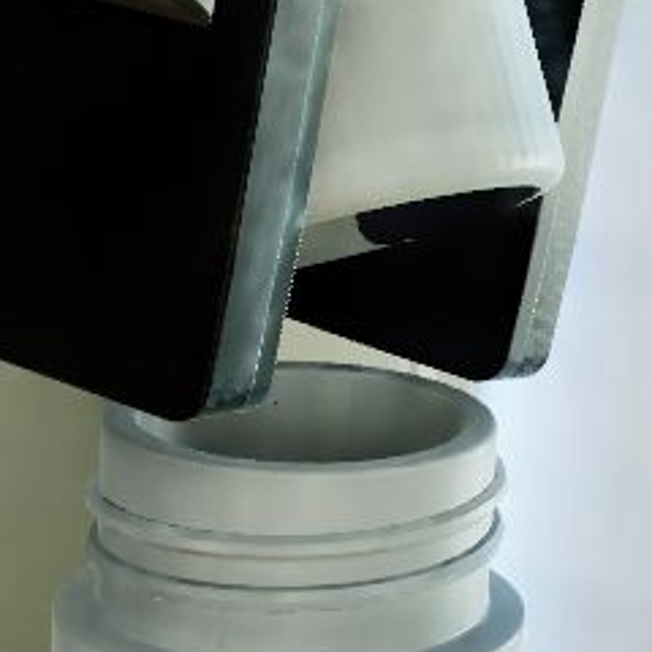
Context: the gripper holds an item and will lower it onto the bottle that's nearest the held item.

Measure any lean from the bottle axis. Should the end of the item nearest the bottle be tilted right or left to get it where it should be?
left
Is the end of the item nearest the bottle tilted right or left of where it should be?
right
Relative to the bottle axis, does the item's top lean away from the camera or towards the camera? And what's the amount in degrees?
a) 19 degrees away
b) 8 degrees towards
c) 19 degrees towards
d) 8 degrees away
a
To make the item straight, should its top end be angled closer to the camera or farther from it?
It should be angled closer to the camera.
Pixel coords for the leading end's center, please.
(339, 238)
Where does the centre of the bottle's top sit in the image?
(300, 412)
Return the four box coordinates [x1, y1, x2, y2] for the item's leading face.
[106, 178, 569, 297]
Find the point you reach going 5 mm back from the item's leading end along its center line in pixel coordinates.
(320, 161)
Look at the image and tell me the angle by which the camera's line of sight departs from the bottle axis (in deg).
73 degrees
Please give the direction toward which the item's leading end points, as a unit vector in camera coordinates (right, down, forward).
[0.24, 0.97, -0.04]
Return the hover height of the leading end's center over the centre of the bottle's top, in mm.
11.5 mm
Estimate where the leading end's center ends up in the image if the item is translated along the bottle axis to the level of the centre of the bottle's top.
(333, 414)
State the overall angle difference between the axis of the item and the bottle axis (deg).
24 degrees
